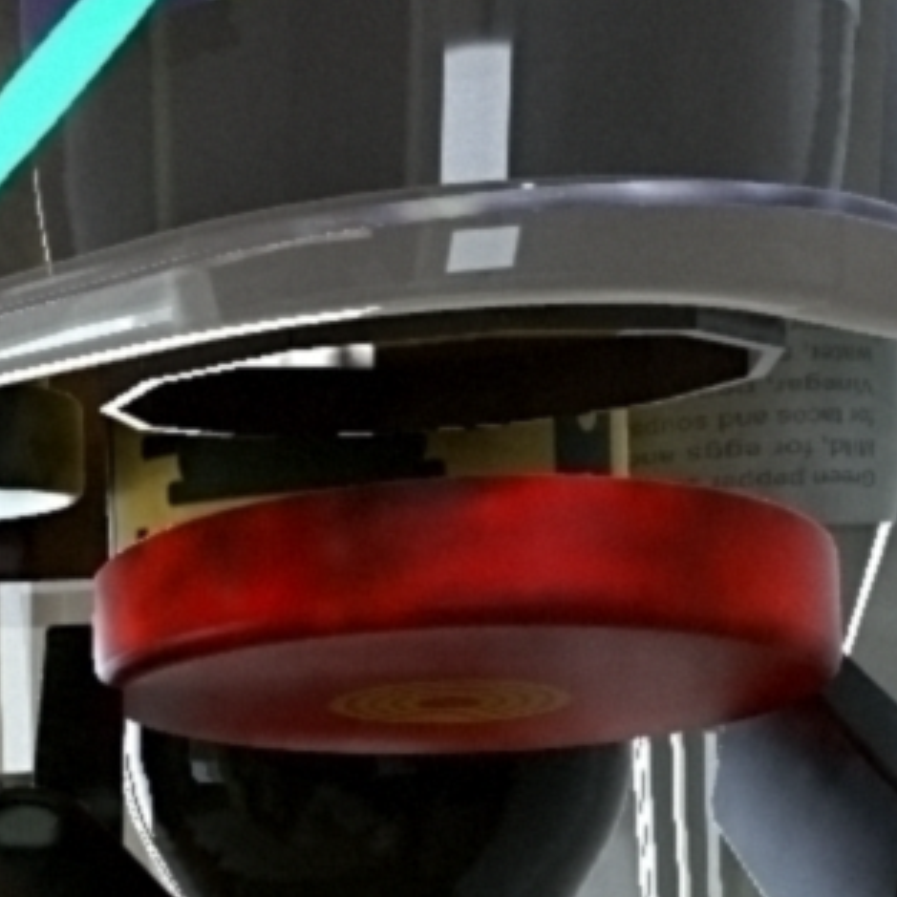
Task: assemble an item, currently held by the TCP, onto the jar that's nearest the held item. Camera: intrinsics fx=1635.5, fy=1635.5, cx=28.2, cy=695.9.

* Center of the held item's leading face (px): (444, 584)
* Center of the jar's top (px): (428, 396)
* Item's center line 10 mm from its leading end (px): (448, 692)
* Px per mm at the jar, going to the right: 11.7
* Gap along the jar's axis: 16 mm
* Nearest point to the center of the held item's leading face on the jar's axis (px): (435, 583)
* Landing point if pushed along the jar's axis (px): (437, 402)
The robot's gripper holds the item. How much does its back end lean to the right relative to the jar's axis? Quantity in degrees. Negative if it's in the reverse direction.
0
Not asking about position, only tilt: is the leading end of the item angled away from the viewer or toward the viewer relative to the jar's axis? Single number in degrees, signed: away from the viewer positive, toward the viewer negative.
13
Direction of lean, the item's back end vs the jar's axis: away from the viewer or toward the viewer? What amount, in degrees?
13° toward
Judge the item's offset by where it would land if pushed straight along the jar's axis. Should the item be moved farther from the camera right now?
No
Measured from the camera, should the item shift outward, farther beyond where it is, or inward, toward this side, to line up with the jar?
Inward
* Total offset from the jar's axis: 5 mm
